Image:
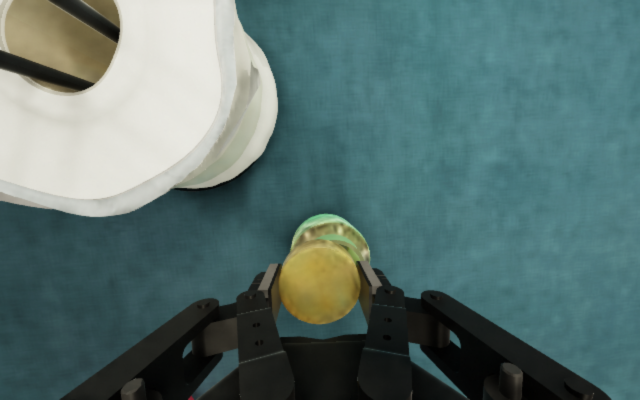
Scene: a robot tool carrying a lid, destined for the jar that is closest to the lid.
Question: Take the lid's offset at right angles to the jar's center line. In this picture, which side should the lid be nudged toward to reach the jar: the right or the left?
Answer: It should be nudged toward the right.
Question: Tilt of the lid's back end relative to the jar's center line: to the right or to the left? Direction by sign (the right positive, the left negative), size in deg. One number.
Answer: -4
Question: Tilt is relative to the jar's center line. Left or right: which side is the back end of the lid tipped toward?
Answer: Left
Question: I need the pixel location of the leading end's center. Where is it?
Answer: [319, 275]
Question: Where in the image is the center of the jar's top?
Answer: [333, 271]
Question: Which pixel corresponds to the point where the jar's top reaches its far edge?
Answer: [340, 301]
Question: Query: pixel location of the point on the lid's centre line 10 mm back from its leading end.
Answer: [319, 283]
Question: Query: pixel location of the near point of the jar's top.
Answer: [326, 240]
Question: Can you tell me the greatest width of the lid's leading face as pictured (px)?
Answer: 75
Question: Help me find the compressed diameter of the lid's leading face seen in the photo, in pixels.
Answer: 70
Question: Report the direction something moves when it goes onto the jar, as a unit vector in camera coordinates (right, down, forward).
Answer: [-0.08, -0.14, 0.99]
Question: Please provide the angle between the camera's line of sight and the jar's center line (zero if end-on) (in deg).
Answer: 25
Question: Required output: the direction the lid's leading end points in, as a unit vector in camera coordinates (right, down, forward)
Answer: [-0.02, -0.15, 0.99]
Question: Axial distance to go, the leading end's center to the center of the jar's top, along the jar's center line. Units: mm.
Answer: 3.1 mm
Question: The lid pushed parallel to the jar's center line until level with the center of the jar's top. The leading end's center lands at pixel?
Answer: [318, 273]
